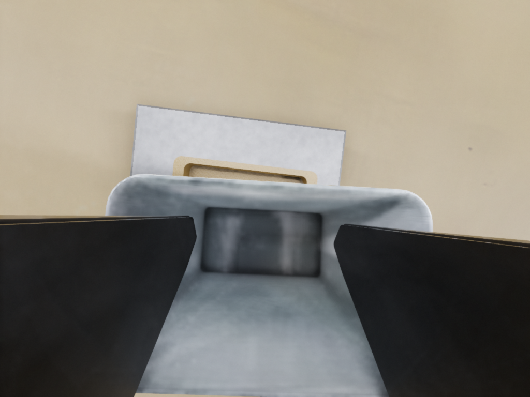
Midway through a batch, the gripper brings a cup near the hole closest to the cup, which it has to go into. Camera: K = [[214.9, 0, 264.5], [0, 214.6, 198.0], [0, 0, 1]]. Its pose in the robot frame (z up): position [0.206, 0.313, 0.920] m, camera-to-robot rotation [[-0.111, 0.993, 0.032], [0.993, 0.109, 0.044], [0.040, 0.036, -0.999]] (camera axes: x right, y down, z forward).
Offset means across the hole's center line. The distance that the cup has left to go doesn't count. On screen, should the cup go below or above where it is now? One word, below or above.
above
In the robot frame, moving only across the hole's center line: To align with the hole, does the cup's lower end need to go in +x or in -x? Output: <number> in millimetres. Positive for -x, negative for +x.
24
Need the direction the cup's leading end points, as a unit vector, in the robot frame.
[0.11, 0.02, -0.99]
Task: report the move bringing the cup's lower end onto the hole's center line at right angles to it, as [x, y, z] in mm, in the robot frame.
[-24.2, -16.1, 0.0]
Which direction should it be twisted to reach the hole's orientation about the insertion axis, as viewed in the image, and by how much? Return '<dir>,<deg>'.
clockwise,3
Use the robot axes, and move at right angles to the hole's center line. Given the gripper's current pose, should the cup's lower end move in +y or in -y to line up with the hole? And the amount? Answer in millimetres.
-y, 16 mm
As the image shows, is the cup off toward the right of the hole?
Yes
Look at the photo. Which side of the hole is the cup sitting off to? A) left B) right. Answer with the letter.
B
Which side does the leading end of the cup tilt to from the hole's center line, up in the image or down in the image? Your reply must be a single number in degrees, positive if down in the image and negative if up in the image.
6
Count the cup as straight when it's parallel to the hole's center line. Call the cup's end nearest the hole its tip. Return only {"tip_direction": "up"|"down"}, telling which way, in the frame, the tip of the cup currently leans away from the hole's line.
{"tip_direction": "down"}
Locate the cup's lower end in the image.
(262, 241)
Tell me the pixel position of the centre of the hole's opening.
(243, 204)
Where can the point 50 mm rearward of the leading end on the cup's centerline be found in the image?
(264, 255)
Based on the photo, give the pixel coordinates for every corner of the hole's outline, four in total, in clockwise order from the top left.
(184, 162), (307, 176), (299, 244), (177, 232)
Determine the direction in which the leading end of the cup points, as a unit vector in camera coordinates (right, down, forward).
[-0.04, 0.07, 1.00]
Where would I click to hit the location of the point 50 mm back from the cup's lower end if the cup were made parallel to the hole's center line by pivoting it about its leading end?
(265, 267)
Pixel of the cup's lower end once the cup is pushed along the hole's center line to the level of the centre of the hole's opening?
(262, 240)
